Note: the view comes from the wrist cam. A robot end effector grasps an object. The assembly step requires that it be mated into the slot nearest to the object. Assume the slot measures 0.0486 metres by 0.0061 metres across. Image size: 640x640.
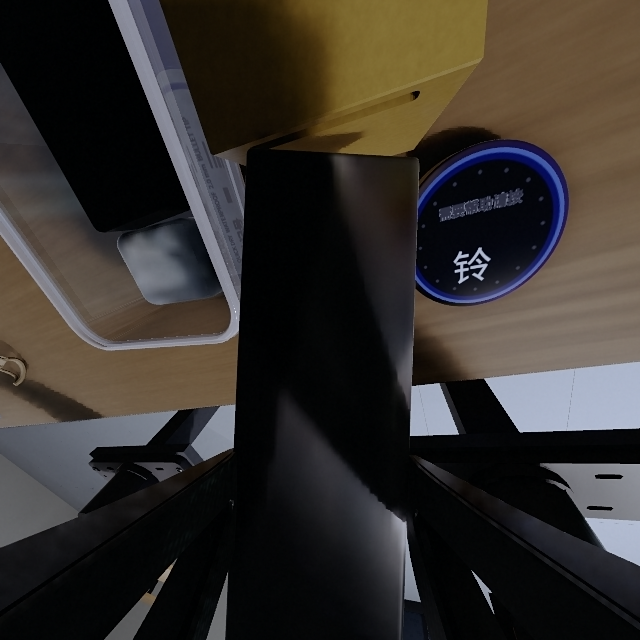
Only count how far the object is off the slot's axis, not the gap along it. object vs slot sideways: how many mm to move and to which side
0.6 mm, left

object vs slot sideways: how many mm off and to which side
0.6 mm, right

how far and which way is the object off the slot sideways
0.6 mm right

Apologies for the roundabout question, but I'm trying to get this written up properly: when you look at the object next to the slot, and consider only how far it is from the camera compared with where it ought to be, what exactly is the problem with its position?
It's too close to the camera

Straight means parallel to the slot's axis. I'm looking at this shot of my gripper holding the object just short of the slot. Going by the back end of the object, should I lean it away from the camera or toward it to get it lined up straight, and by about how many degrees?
Away from the camera, 27°

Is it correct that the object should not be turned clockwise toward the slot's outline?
Yes

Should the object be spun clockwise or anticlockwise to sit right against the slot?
anticlockwise

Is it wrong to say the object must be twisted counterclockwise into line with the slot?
No

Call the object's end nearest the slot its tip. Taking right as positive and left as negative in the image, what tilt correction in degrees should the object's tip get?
-10°

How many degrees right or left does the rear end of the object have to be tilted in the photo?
10° right.
